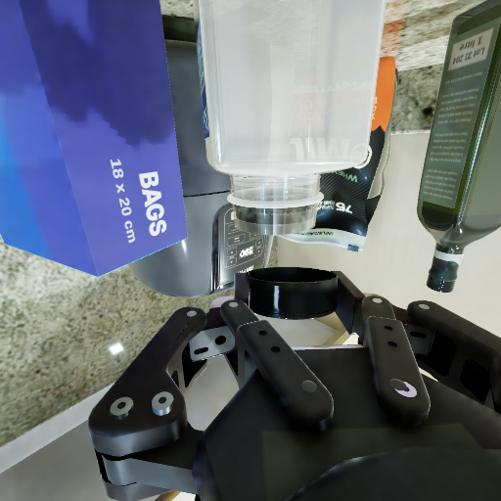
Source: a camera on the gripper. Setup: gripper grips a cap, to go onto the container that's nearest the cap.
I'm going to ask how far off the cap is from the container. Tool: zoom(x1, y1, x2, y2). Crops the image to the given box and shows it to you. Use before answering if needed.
zoom(180, 140, 420, 380)
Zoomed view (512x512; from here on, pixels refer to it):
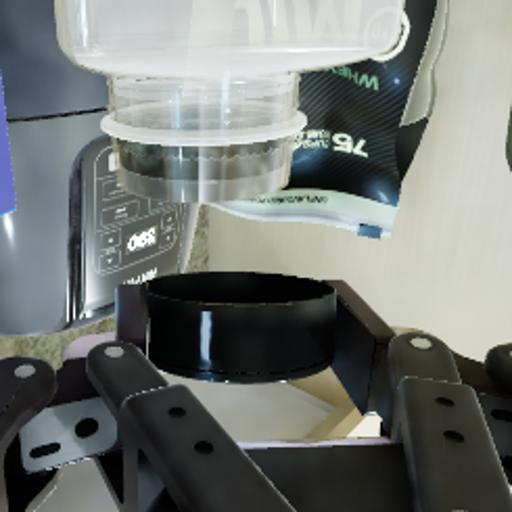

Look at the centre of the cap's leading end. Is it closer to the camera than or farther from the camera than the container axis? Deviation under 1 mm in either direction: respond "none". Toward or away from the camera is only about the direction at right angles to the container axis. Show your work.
Leading end at (234,285), container at (202,177)
Gap along the axis ≈ 28.0 mm
Pushed straight on, it lands at (236,190)
Its miss has a component of 13.0 px closer to the camera
Scale that way ≈ 1.03 px/mm
Offset = 13.0 / 1.03 = 12.6 mm
Answer: Closer

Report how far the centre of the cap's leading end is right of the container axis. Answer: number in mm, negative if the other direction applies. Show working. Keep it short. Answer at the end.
Leading end at (234,285), container at (202,177)
Gap along the axis ≈ 28.0 mm
Pushed straight on, it lands at (236,190)
Its miss has a component of 34.9 px right
Scale that way ≈ 3.66 px/mm
Offset = 34.9 / 3.66 = 9.5 mm
Answer: 9.5

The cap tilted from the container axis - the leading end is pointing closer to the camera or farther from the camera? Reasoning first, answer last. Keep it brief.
Leading end at (234,285)
10 mm back along its center line: (234,320)
If it were straight, that would be at (233,316)
The difference has a component of 5.0 px closer to the camera
At about 1.76 px/mm, that's 5.0 / 1.76 = 2.8 mm
Its rear end leans asin(2.8 / 10) = 16° that way, so its leading end points farther from the camera
Answer: Farther

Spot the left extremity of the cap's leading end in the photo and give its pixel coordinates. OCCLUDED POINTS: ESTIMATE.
(138,284)

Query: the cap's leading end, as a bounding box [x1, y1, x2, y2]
[137, 270, 336, 305]

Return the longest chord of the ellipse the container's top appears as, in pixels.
172

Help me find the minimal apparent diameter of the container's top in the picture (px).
47

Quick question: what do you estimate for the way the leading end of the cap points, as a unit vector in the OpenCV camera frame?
[-0.01, -1.00, -0.09]

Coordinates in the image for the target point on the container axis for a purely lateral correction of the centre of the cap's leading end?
(202,266)
